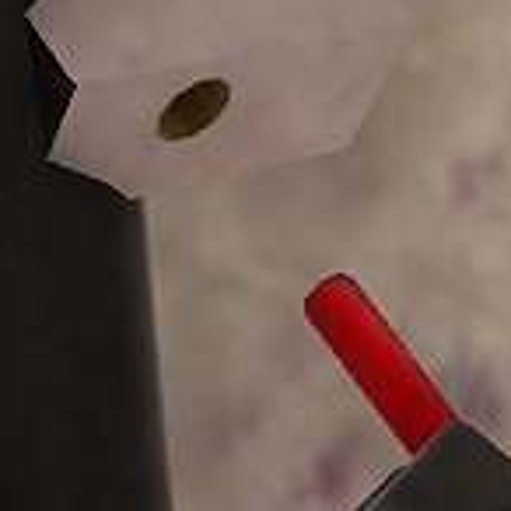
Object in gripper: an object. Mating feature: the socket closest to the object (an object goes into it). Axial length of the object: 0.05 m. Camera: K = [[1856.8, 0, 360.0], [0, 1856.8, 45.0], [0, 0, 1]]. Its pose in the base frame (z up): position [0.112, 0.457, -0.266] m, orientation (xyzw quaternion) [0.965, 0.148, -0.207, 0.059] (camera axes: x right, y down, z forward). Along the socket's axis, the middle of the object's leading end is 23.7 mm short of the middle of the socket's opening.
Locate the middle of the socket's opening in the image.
(194, 109)
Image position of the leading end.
(319, 282)
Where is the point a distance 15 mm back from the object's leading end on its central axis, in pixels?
(407, 400)
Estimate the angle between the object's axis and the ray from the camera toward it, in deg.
85°
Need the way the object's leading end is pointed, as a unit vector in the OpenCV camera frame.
[-0.60, -0.78, 0.17]
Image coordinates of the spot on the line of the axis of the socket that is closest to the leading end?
(313, 271)
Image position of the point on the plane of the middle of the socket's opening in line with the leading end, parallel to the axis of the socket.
(200, 122)
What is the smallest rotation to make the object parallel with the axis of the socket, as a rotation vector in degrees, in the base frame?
[-9, -15, 8]
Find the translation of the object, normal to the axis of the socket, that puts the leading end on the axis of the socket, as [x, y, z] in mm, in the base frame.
[0.1, 1.7, 2.5]
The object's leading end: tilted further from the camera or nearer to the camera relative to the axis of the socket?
nearer
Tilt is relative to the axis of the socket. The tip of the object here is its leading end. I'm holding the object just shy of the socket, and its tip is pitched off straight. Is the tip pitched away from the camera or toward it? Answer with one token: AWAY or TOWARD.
TOWARD
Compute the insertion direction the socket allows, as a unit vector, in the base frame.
[-0.88, 0.41, -0.24]
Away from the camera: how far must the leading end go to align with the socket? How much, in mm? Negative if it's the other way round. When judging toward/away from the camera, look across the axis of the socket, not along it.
-3.0
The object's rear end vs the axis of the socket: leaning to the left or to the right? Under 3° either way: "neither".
neither
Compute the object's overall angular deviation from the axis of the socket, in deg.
19°
